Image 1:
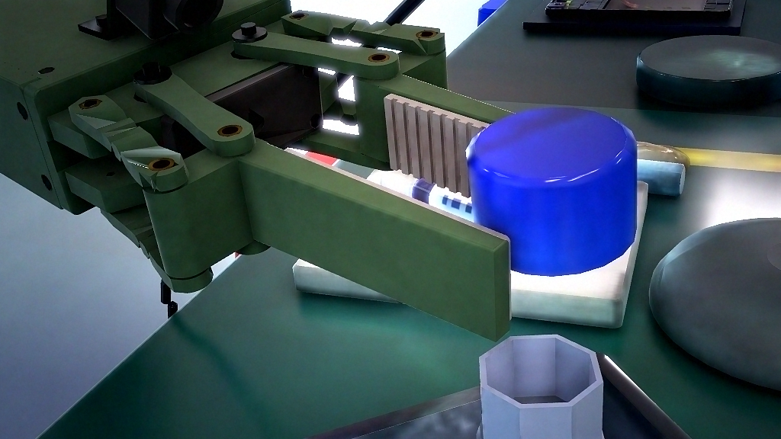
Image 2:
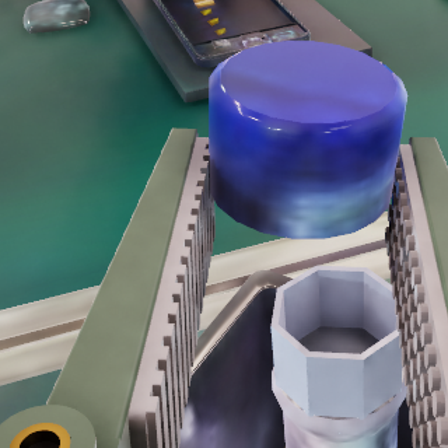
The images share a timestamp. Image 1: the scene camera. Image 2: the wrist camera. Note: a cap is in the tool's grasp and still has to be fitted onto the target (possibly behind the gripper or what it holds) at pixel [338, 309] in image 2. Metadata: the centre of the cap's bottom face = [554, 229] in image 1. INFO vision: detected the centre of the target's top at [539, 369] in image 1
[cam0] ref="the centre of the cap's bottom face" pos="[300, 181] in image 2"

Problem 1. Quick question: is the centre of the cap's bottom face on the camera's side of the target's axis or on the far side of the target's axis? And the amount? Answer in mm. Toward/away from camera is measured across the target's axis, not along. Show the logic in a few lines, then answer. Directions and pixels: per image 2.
Image 2: bottom at [300, 181], target at [338, 309]
Image 1: bottom at [554, 229], target at [539, 369]
Let g be the gap along the axis, d the offset away from image 2's camera, and s the offset to the right in image 2
s ≈ -6.7 mm
In image 2 it looks 23.4 mm out along the axis: 0.72 g + 0.7 d + 0.02 s = 23.4
In image 1 it looks 29.8 mm out along the axis: 0.8 g - 0.34 d - 0.5 s = 29.8
Solving: g = 32.9 mm, d = -0.3 mm
Final answer: camera's side, 0.3 mm
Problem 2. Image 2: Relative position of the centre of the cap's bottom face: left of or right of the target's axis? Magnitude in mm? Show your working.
Bottom at [300, 181], target at [338, 309]
Gap along the axis ≈ 33.0 mm
Pushed straight on, it lands at [306, 311]
Its miss has a component of 32.3 px left
Scale that way ≈ 4.81 px/mm
Offset = 32.3 / 4.81 = 6.7 mm
Final answer: left, 6.7 mm
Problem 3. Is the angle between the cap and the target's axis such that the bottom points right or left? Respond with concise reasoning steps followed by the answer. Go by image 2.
Bottom at [300, 181]
20 mm back along its center line: [307, 86]
If it were straight, that would be at [295, 87]
The difference has a component of 11.9 px right
At about 5.79 px/mm, that's 11.9 / 5.79 = 2.1 mm
Its upper end leans asin(2.1 / 20) = 6° that way, so its bottom points left
Final answer: left
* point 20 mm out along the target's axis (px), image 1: [538, 294]
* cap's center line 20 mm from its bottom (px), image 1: [549, 147]
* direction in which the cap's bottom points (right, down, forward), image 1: [0.14, 0.84, 0.53]
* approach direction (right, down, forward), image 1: [0.08, 0.89, 0.46]
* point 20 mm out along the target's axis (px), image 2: [337, 234]
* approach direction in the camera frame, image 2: [0.06, 0.83, 0.55]
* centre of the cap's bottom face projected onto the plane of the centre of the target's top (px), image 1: [554, 354]
